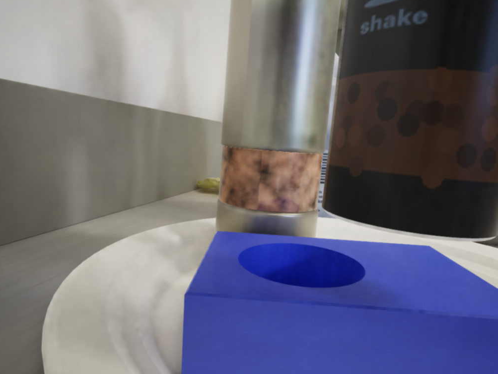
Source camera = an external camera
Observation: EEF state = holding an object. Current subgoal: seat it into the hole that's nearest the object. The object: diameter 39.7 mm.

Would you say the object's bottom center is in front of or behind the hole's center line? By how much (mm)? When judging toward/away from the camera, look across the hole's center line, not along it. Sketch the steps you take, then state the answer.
Bottom at (401, 219), hole at (300, 261)
Gap along the axis ≈ 22.3 mm
Pushed straight in, it lands at (392, 303)
Its miss has a component of 26.2 px toward the viewer
Scale that way ≈ 1.21 px/mm
Offset = 26.2 / 1.21 = 21.7 mm
Answer: In front, 21.7 mm
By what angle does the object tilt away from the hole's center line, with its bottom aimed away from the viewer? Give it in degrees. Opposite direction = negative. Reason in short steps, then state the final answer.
If it were straight, the object would be seen about 80° from end-on
It's seen about 81° from end-on
Its back end leans 81 - 80 = 1° away from the viewer, so its bottom points toward the viewer
Answer: -1
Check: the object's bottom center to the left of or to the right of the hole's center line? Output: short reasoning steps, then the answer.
Bottom at (401, 219), hole at (300, 261)
Gap along the axis ≈ 22.3 mm
Pushed straight in, it lands at (392, 303)
Its miss has a component of 94.2 px to the right
Scale that way ≈ 3.49 px/mm
Offset = 94.2 / 3.49 = 27.0 mm
Answer: Right
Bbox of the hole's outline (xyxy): [238, 243, 365, 287]
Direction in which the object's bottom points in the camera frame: [-0.09, 0.99, 0.12]
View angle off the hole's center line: 71°
